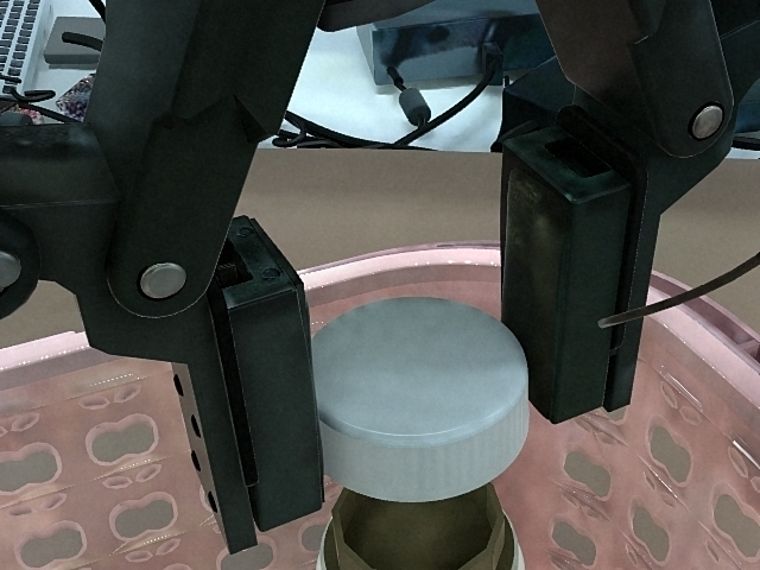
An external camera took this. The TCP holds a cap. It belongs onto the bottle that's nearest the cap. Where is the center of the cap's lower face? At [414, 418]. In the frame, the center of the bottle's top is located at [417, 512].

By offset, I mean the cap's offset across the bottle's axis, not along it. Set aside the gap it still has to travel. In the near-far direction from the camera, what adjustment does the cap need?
Move it farther from the camera.
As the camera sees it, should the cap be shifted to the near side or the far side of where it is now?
the far side
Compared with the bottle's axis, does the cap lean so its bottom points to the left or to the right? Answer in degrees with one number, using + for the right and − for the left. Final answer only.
-0.3
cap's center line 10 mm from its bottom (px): [412, 373]
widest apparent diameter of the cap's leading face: 227 px
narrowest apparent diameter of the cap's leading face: 156 px
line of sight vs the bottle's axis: 42.3 deg
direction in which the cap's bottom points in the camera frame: [0.05, 0.82, 0.57]
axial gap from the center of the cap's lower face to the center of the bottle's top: 29 mm
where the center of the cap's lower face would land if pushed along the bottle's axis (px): [419, 533]
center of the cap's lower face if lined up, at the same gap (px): [411, 398]
